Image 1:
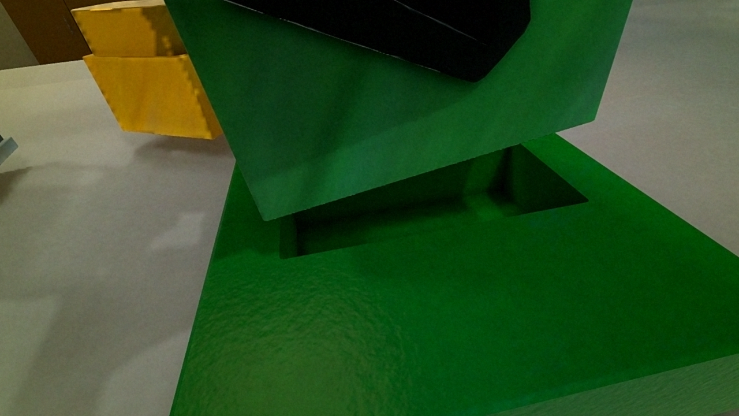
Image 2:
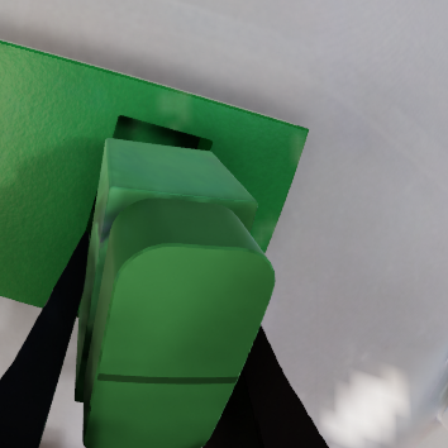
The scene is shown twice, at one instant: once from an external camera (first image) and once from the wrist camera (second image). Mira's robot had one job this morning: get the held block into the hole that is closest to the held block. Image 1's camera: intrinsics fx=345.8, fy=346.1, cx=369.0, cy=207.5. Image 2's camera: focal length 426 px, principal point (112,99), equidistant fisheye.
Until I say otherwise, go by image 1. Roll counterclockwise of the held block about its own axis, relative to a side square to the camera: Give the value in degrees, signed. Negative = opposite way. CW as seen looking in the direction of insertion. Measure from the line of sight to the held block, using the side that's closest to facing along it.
21
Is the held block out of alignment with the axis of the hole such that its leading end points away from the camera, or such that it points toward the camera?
Away
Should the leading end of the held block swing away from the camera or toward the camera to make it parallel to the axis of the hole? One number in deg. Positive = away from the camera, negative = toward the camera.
-4
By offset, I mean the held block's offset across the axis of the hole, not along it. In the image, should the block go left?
No
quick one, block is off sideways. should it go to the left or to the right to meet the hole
to the right
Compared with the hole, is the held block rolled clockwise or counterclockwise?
Counterclockwise
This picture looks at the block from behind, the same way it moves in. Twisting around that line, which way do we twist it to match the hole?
Clockwise.
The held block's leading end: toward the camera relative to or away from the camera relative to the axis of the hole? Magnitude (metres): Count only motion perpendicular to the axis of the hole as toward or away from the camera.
Toward, 0.001 m
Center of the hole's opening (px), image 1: (418,185)
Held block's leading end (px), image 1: (408,129)
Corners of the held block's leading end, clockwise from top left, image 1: (252,137), (498,71), (596,121), (263,223)
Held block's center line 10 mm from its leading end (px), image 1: (405,81)
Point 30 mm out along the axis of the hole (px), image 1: (418,45)
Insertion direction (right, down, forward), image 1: [0.08, 0.79, 0.60]
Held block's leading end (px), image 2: (141,242)
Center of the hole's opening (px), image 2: (139,218)
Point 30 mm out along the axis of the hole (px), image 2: (145,257)
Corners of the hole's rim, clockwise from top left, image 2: (119,114), (213,140), (155,305), (69,284)
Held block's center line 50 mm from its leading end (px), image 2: (165,356)
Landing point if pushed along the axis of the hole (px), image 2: (138,224)
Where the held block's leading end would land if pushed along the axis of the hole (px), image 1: (409,189)
